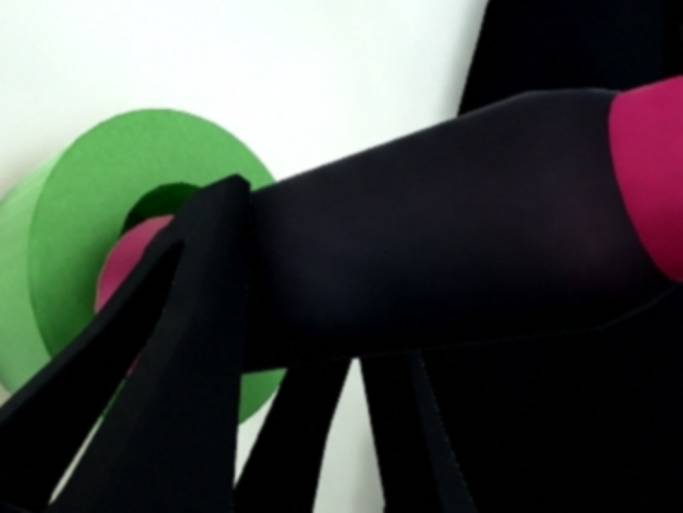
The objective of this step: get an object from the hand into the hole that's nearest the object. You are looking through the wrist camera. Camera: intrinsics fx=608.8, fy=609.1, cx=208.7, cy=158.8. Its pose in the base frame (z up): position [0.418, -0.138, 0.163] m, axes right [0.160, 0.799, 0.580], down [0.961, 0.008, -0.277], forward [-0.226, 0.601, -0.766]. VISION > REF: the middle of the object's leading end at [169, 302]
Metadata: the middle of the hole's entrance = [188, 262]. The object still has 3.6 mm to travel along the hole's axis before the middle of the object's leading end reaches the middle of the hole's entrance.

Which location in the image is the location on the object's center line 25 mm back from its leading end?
[232, 291]
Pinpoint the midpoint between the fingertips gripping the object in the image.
[296, 229]
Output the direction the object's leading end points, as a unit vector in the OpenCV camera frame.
[-0.58, 0.27, 0.77]
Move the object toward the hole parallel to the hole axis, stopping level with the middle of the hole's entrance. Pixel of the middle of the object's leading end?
[161, 304]
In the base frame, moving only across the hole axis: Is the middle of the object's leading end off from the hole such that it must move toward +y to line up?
yes
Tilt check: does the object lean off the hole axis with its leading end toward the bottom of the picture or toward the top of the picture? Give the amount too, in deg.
0 degrees
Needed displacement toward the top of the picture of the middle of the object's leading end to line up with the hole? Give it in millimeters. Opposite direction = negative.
8.5
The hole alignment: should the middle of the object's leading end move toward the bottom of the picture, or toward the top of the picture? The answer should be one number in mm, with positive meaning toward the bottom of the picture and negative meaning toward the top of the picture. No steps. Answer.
-8.5
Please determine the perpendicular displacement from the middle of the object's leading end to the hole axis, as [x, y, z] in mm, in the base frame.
[-9.2, 10.0, 0.0]
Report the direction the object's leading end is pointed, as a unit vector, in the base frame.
[0.00, 0.00, -1.00]
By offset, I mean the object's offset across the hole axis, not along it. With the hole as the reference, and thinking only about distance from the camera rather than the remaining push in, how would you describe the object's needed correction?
Further from the camera
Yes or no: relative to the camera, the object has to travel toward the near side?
No
